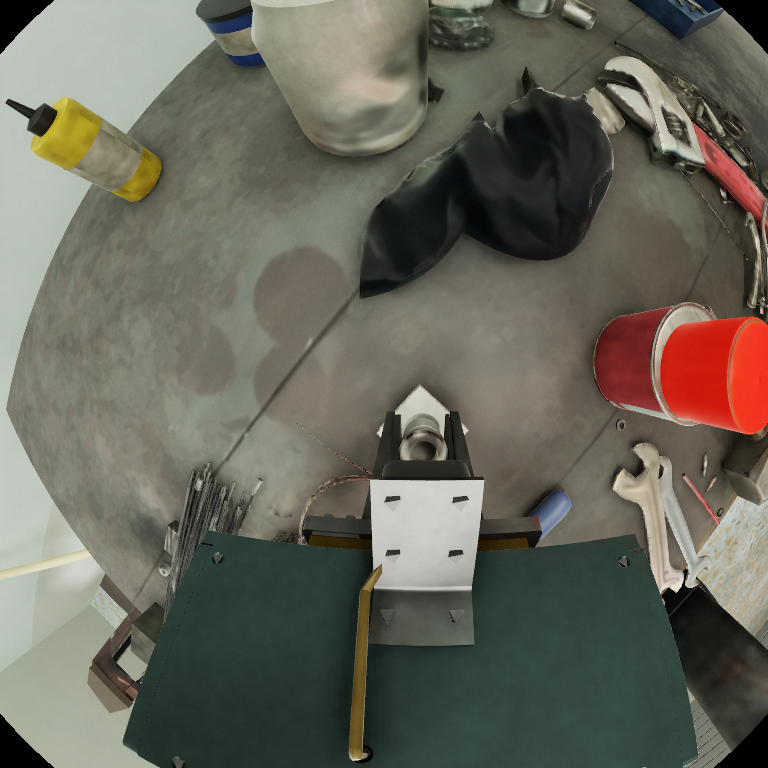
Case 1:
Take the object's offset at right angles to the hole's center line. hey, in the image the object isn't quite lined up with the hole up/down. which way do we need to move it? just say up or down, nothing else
down
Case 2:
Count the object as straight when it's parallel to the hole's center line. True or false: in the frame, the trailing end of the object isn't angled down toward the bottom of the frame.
True
